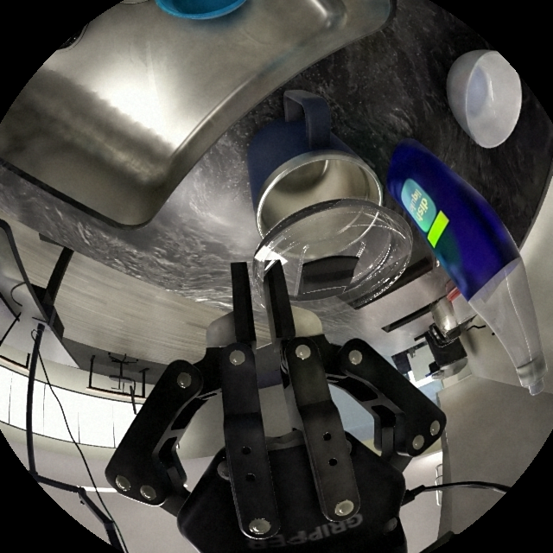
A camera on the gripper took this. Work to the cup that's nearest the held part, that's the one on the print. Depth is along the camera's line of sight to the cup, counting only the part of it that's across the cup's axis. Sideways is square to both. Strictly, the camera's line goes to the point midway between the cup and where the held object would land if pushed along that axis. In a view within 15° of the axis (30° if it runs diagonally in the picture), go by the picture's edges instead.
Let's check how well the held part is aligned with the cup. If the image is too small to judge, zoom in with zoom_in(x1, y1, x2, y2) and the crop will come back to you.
zoom_in(200, 50, 440, 290)
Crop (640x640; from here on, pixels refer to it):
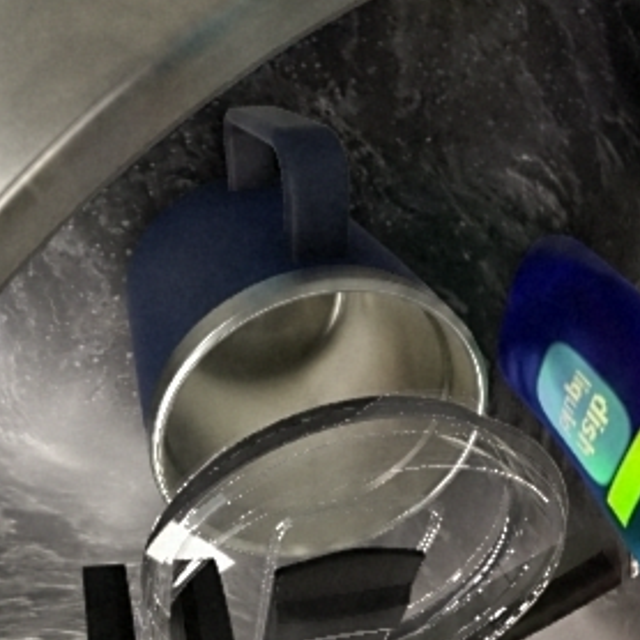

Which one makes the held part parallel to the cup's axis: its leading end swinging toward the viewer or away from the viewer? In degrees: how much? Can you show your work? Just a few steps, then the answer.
Leading end at (338, 546)
10 mm back along its center line: (353, 585)
If it were straight, that would be at (353, 585)
The difference has a component of 0.6 px away from the viewer
At about 2.71 px/mm, that's 0.6 / 2.71 = 0.2 mm
Its back end leans asin(0.2 / 10) = 1° that way, so its leading end points toward the viewer
Final answer: 1° away

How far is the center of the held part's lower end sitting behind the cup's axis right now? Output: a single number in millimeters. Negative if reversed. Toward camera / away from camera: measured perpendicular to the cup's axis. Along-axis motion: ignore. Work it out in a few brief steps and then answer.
Leading end at (338, 546), cup at (330, 444)
Gap along the axis ≈ 33.7 mm
Pushed straight in, it lands at (296, 442)
Its miss has a component of 15.4 px toward the viewer
Scale that way ≈ 2.94 px/mm
Offset = 15.4 / 2.94 = 5.2 mm
Final answer: -5.2

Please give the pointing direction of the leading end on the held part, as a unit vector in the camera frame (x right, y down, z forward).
[-0.17, -0.82, 0.55]

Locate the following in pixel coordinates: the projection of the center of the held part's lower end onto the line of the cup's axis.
(377, 546)

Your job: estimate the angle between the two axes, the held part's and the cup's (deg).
1

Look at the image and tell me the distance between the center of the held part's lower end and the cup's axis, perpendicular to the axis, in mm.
9.3
